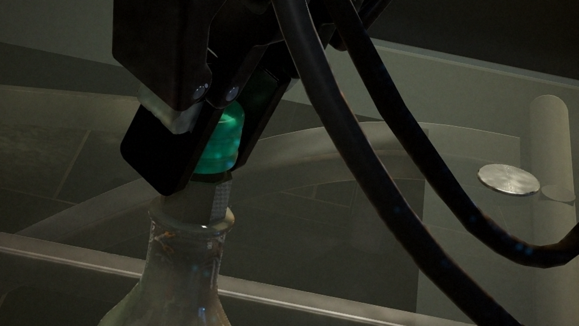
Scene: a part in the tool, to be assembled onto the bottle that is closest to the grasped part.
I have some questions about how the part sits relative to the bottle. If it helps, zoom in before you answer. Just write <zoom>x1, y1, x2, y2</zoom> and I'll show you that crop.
<zoom>130, 70, 290, 230</zoom>
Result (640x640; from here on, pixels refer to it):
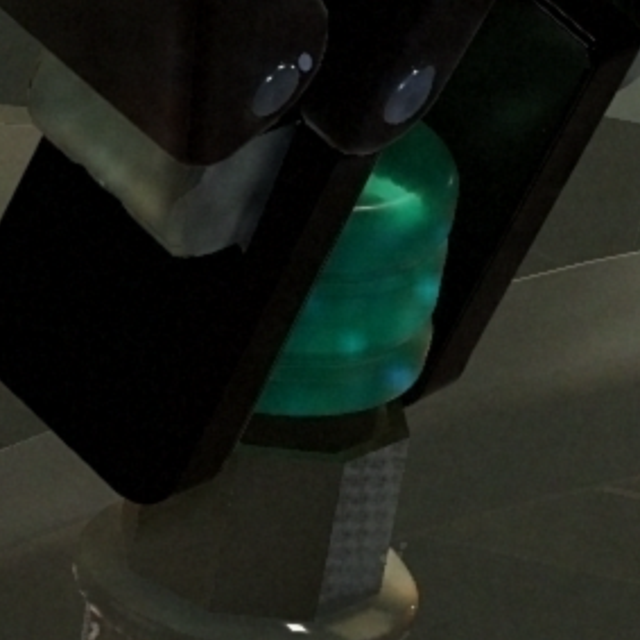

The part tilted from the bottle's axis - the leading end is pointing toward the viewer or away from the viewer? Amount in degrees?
Away, 0.7°

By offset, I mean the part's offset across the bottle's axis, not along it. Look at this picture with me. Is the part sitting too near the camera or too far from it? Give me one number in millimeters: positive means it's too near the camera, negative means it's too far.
+2 mm

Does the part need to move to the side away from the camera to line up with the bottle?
Yes
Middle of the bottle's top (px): (278, 398)
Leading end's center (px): (254, 336)
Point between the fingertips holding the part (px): (218, 371)
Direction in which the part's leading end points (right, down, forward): [-0.20, 0.88, 0.44]
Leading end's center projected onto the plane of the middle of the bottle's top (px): (242, 404)
